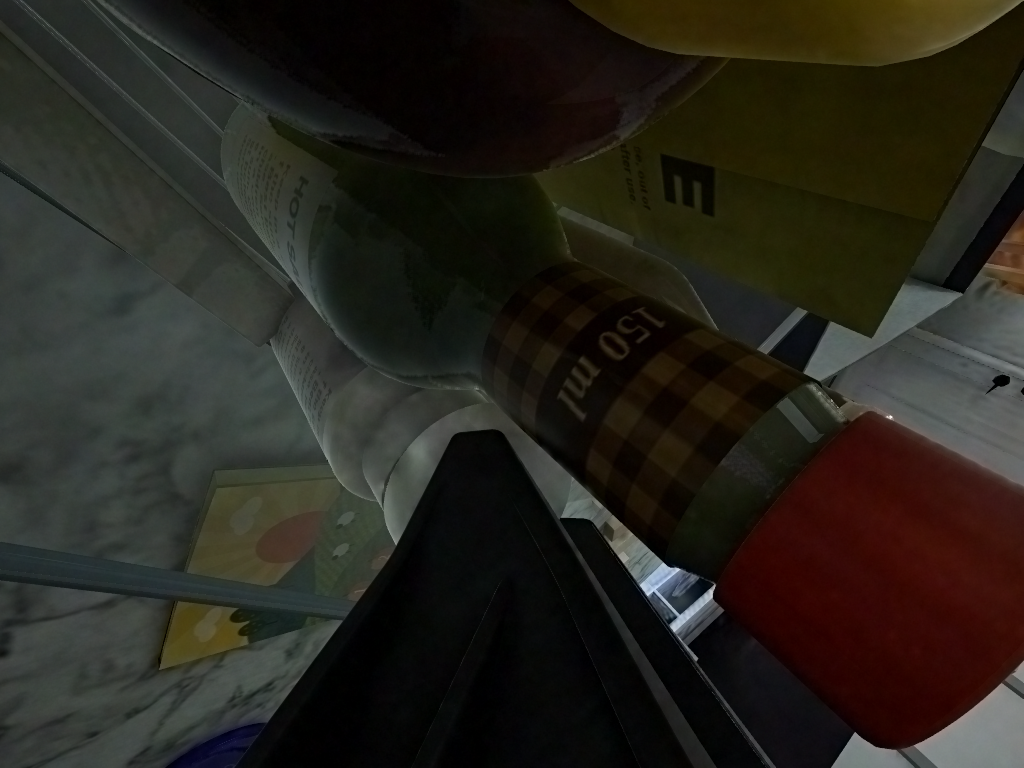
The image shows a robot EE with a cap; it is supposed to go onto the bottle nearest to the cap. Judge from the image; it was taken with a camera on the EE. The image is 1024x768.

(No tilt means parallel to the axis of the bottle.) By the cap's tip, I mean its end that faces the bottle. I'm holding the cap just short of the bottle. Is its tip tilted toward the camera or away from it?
Away from the camera.
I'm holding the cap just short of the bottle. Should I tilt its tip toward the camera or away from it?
Toward the camera.
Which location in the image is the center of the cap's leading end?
(469, 481)
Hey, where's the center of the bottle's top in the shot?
(454, 473)
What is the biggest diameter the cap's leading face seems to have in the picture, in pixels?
182
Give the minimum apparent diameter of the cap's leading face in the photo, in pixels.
122
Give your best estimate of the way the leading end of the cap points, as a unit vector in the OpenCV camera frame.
[-0.53, -0.40, 0.75]
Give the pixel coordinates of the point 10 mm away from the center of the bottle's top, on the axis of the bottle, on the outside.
(473, 499)
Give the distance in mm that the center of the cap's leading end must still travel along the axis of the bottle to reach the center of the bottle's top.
5.0 mm
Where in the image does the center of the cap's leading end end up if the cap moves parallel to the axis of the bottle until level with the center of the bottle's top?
(460, 469)
